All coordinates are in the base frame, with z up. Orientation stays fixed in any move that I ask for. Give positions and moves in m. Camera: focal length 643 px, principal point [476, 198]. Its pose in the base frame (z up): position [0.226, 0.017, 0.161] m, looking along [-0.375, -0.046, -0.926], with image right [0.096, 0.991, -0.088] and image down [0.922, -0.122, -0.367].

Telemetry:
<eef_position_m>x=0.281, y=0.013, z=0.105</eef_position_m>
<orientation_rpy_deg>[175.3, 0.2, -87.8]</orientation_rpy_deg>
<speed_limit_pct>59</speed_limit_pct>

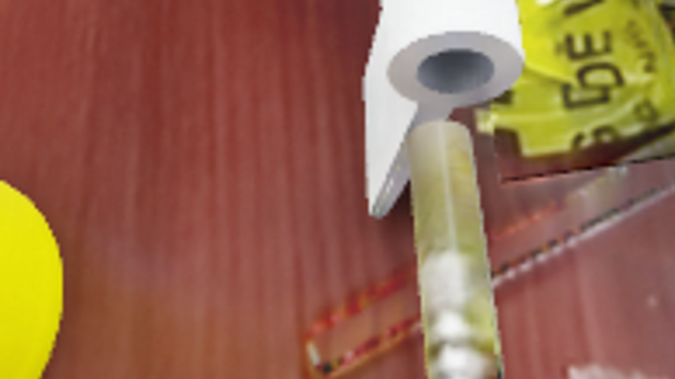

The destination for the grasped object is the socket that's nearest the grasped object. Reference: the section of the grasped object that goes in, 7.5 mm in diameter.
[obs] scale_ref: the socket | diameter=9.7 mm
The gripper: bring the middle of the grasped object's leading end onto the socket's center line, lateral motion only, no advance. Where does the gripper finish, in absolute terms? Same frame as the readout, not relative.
x=0.281, y=0.016, z=0.104

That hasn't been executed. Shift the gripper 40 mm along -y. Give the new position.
x=0.281, y=-0.027, z=0.105
